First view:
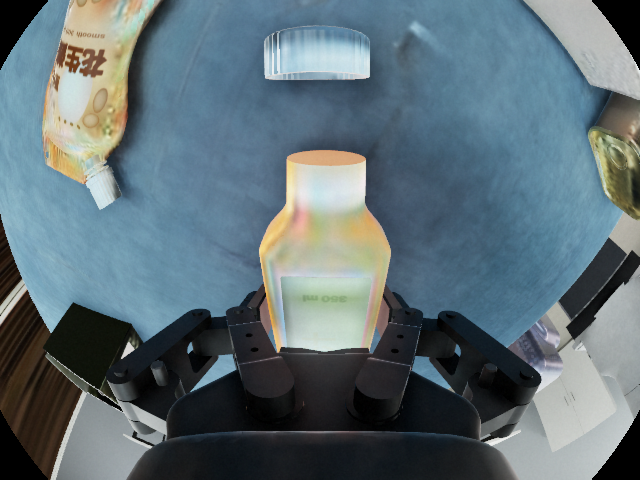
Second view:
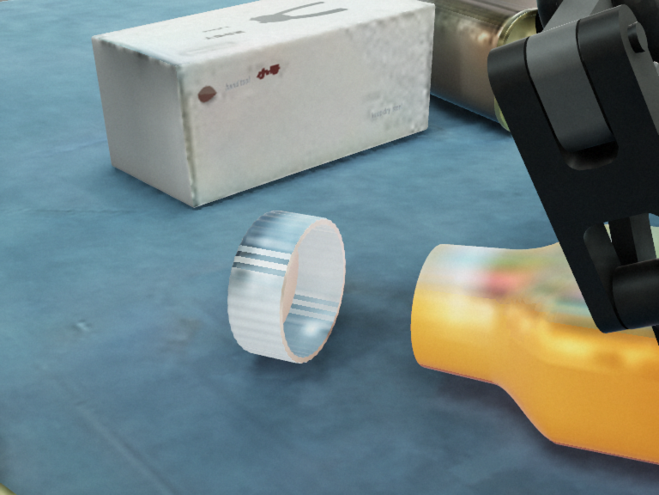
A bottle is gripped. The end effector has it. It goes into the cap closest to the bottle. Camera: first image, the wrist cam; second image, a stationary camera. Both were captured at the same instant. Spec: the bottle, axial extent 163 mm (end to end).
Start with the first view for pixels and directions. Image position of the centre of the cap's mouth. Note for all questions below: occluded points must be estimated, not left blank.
(317, 76)
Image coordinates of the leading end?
(326, 156)
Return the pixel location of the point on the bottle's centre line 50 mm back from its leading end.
(324, 256)
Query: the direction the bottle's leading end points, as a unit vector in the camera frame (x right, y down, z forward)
[0.00, -0.86, -0.51]
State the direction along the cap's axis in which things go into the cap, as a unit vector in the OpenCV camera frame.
[0.00, -0.84, -0.54]
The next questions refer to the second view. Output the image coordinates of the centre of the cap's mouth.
(314, 290)
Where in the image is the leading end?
(435, 305)
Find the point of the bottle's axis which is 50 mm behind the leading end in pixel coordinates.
(624, 335)
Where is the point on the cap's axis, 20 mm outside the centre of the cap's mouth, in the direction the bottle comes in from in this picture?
(381, 303)
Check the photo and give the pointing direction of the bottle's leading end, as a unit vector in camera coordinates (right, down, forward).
[-0.89, -0.12, 0.43]
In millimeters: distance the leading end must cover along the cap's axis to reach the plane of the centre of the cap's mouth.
34 mm
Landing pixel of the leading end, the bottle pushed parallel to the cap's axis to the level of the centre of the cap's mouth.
(320, 284)
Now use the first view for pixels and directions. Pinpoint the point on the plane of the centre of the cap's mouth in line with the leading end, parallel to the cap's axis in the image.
(326, 76)
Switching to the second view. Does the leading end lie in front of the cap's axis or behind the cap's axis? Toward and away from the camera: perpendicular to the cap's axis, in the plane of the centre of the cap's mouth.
Behind
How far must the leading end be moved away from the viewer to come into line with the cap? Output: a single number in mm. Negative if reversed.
-3
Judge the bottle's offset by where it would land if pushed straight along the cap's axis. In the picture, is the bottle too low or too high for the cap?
It's too high in the picture.
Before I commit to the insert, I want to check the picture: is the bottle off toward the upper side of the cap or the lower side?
It's off toward the upper side in the picture.
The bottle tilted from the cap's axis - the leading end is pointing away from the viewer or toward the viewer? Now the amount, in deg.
Away, 1°
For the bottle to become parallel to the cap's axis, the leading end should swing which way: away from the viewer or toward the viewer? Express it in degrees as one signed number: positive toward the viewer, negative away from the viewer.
+1
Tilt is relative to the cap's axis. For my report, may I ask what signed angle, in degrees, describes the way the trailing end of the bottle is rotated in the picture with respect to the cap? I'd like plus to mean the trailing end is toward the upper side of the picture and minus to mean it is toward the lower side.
+2°
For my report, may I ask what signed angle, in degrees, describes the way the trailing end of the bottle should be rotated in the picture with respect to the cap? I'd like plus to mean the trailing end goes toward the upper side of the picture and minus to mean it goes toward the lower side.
-2°
